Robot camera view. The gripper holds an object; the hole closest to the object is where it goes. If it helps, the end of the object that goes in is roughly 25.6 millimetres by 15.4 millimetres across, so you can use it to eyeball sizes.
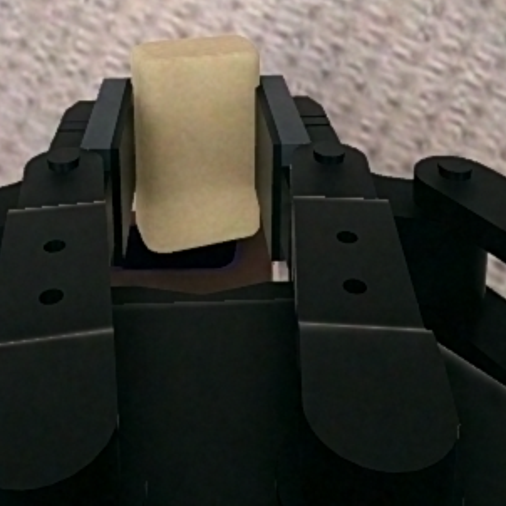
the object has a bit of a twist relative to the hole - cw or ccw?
ccw
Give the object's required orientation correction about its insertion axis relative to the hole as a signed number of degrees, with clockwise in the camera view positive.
23°
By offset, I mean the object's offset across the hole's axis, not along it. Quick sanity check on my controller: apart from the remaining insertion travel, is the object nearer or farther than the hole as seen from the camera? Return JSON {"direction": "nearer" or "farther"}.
{"direction": "nearer"}
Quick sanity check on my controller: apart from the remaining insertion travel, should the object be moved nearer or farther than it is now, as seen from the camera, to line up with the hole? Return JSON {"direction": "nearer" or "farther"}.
{"direction": "farther"}
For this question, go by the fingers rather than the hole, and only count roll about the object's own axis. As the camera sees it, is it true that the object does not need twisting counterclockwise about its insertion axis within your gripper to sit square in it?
Yes
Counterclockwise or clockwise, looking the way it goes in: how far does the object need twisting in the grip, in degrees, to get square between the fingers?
clockwise, 15 degrees
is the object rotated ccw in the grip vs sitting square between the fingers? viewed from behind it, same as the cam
yes
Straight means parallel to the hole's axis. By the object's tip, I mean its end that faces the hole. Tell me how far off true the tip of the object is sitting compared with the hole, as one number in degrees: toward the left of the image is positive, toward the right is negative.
3°
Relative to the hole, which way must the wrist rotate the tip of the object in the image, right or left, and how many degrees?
Right, 3 degrees
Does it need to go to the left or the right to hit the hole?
left
